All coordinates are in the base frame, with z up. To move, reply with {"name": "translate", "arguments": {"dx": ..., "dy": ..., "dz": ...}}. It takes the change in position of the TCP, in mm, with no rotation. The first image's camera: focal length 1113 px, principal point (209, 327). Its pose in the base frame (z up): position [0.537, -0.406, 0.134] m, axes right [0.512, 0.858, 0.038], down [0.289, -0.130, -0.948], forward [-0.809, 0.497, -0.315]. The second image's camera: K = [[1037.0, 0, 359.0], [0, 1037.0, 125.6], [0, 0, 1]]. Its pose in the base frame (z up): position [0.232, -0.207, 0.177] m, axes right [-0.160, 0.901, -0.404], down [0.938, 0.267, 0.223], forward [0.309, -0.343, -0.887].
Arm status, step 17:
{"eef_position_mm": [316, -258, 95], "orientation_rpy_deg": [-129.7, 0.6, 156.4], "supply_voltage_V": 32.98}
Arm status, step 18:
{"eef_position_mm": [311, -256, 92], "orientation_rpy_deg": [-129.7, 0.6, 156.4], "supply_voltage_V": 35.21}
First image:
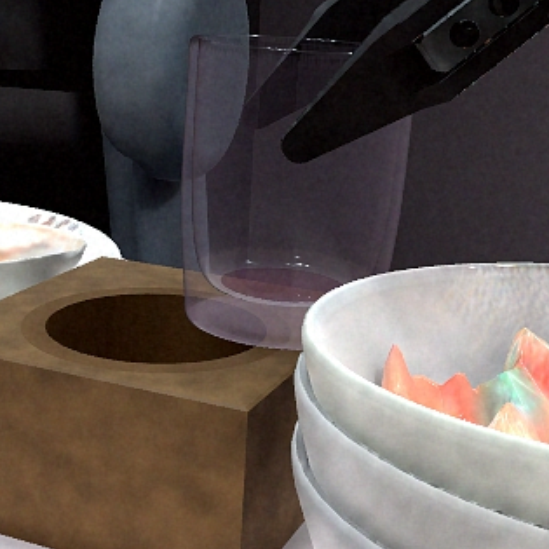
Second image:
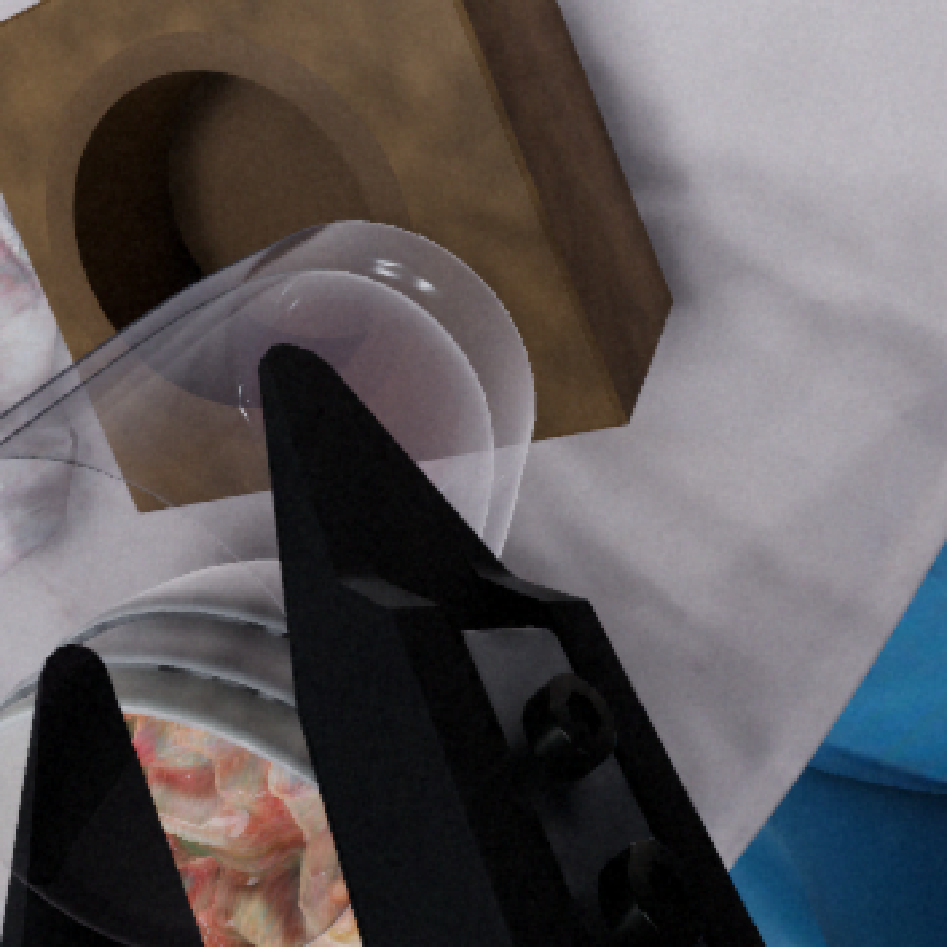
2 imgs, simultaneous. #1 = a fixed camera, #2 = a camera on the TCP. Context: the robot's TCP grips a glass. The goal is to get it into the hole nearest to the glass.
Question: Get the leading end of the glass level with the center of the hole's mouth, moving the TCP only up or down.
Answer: {"name": "translate", "arguments": {"dx": 0, "dy": 0, "dz": -1}}
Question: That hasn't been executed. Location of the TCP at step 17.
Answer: [316, -258, 95]
